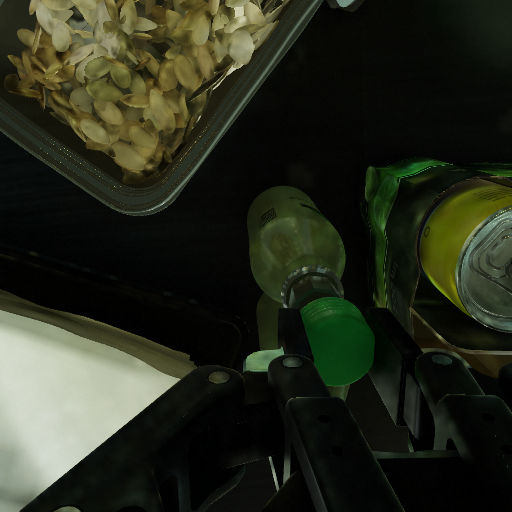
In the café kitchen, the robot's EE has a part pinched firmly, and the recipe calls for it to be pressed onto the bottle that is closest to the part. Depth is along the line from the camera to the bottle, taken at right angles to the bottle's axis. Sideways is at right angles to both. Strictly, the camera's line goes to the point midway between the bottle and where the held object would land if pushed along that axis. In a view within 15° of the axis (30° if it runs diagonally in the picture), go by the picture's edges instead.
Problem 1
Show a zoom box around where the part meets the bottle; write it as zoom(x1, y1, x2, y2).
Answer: zoom(250, 260, 370, 380)
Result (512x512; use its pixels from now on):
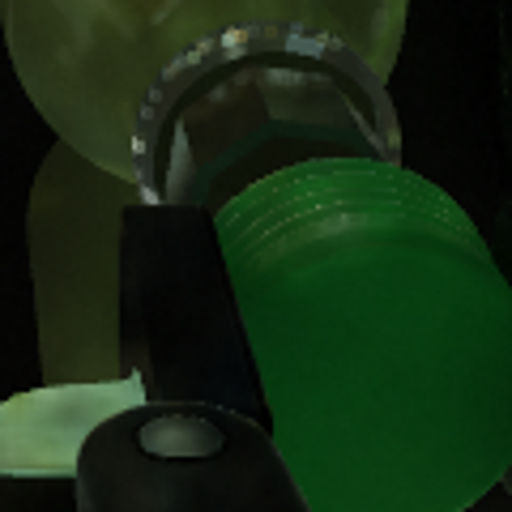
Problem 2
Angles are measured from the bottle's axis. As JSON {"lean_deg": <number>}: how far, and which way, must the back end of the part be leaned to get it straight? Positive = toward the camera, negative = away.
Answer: {"lean_deg": -2}
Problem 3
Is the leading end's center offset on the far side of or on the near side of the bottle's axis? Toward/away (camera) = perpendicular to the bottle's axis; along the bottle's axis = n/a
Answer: Far side
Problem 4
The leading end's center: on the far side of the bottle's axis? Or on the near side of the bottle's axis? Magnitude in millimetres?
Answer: Far side, 1.7 mm
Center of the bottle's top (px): (296, 226)
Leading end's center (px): (332, 298)
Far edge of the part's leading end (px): (385, 428)
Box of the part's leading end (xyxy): [179, 152, 484, 439]
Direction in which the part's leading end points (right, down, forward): [-0.04, -0.24, 0.97]
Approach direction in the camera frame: [-0.04, -0.29, 0.96]
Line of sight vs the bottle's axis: 25°
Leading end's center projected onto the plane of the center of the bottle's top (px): (308, 240)
